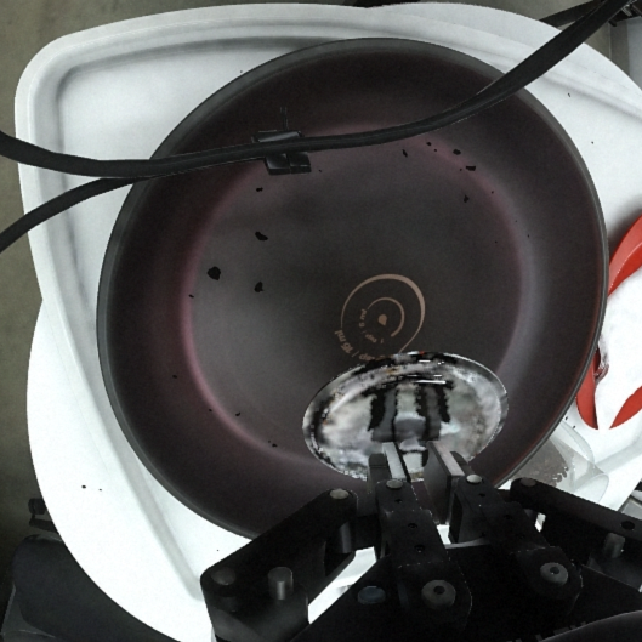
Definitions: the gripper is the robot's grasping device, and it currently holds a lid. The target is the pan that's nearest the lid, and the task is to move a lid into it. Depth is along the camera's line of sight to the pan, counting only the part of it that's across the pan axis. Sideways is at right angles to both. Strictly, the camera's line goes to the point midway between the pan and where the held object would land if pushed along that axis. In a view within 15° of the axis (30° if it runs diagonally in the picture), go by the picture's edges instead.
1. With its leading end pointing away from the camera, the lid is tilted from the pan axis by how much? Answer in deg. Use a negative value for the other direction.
-4
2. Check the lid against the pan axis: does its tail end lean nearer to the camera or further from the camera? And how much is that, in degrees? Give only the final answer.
4 deg further
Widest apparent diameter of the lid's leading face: 207 px
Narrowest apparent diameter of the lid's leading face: 125 px
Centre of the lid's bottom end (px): [407, 428]
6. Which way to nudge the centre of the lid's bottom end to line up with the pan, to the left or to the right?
Right
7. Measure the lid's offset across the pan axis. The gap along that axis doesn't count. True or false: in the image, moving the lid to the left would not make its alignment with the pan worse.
False
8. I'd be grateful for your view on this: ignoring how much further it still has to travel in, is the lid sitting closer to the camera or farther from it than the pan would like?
farther
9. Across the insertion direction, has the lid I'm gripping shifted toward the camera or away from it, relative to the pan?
It has shifted away from the camera.
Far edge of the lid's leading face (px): [448, 468]
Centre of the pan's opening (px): [417, 359]
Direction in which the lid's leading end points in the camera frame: [0.01, -0.66, 0.75]
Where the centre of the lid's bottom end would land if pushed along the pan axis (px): [385, 397]
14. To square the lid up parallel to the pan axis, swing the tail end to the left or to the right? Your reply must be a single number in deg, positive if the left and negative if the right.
-22
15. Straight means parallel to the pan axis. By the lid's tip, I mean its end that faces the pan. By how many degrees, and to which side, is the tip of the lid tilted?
22° to the right
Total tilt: 22 deg
